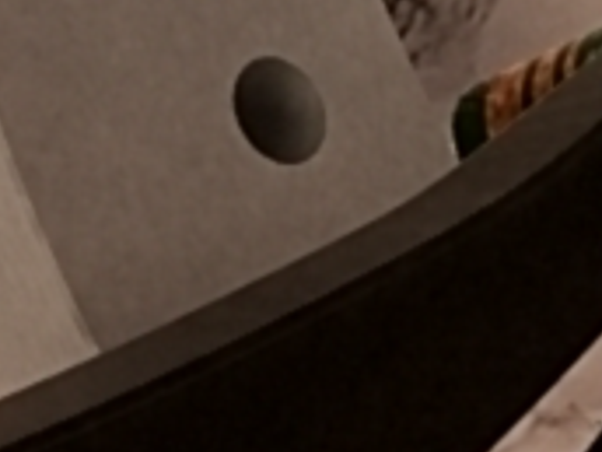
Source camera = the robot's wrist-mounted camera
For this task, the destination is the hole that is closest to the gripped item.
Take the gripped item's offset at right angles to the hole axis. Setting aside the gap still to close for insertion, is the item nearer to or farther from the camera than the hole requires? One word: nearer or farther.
nearer
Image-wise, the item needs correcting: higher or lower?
Higher
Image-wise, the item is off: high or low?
Low
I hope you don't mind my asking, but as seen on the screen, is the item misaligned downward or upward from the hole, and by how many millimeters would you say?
Downward, 10.9 mm
